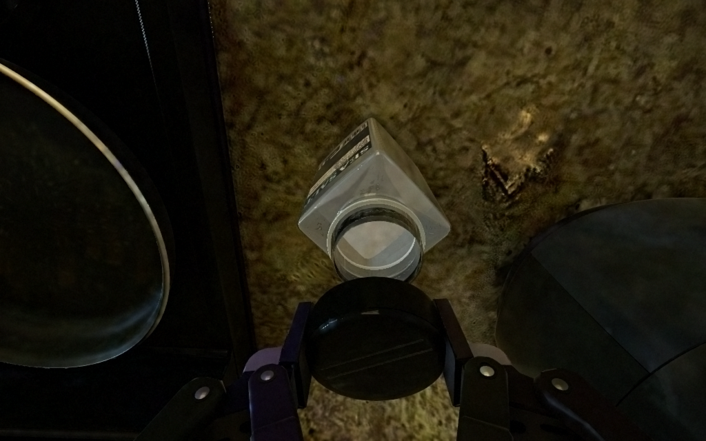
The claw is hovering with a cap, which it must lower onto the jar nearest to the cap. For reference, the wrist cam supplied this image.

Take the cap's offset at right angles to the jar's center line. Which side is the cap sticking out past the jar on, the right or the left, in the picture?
left
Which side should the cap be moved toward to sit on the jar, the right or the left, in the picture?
right
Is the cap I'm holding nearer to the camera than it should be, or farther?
It's farther than it should be.
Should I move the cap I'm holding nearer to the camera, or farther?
I should move it nearer.
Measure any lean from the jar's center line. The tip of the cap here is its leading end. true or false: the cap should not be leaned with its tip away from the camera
false
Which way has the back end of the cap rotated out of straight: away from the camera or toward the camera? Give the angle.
Away from the camera, 5°
